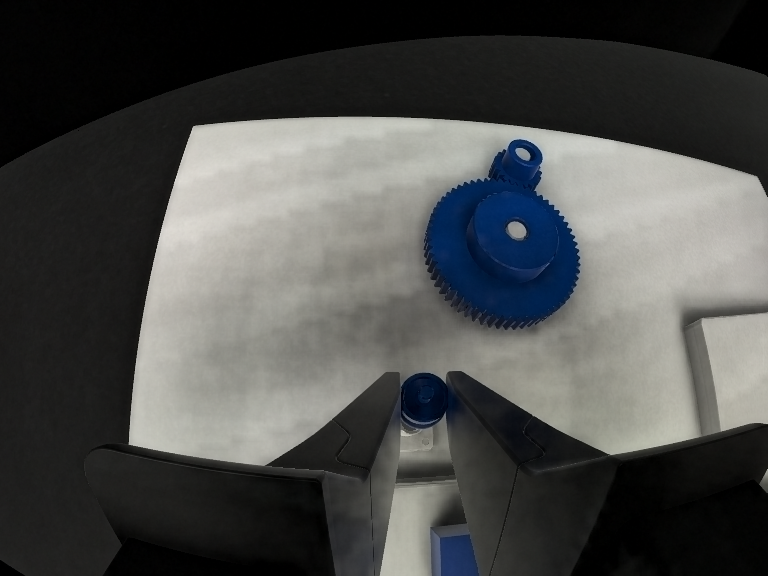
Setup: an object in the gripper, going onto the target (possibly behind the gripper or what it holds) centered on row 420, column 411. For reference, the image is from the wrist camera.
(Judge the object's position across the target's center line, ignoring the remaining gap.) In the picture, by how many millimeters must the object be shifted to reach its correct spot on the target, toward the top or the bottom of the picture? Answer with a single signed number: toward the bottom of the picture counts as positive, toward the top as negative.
+4 mm
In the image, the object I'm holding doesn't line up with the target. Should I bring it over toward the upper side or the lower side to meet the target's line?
lower
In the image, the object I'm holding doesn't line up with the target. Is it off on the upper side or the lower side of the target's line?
upper
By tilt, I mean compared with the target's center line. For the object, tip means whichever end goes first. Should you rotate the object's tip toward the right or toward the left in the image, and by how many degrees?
Toward the left, 4.9°
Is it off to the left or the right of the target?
right
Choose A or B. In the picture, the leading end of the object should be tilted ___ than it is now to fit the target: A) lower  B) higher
B
